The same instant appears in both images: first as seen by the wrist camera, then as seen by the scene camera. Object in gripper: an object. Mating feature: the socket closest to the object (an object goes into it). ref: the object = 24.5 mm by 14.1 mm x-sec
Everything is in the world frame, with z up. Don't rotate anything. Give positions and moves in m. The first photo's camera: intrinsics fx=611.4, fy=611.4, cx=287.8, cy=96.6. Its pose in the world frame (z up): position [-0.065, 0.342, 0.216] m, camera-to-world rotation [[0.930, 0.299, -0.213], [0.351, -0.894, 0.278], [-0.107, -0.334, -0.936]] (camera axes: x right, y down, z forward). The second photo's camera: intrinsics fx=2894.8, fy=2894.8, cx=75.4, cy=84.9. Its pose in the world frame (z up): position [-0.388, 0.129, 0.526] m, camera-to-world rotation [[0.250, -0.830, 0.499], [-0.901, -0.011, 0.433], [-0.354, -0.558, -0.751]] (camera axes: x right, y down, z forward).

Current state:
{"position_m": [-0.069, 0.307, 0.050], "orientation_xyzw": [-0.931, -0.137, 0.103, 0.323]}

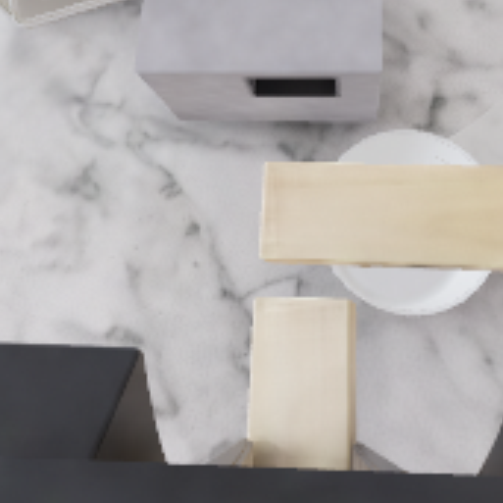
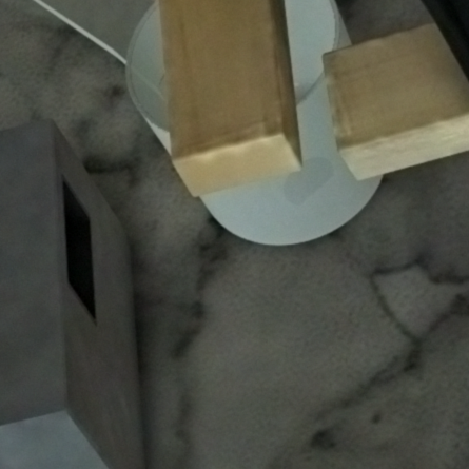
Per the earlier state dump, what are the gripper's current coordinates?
[-0.069, 0.307, 0.050]

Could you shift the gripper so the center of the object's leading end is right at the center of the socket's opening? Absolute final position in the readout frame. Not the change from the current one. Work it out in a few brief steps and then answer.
Now at [-0.069, 0.307, 0.050]
Move by [-0.027, 0.058, -0.013]
x: -0.069 - 0.027 = -0.096
y: 0.307 + 0.058 = 0.365
z: 0.050 - 0.013 = 0.037
So: [-0.096, 0.365, 0.037]

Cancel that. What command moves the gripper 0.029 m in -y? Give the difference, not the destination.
[0.000, -0.029, 0.000]
